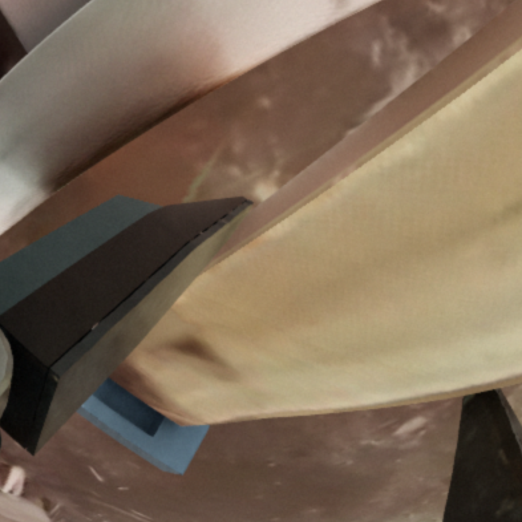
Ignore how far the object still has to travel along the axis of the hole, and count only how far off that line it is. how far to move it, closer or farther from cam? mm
closer, 12.9 mm

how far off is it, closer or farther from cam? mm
farther, 12.9 mm

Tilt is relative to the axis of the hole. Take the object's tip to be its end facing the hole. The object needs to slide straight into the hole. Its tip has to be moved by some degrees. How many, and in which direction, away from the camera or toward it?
4 degrees, toward the camera.

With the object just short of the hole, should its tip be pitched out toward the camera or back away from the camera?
Out toward the camera

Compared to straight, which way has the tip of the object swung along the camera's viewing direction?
Away from the camera
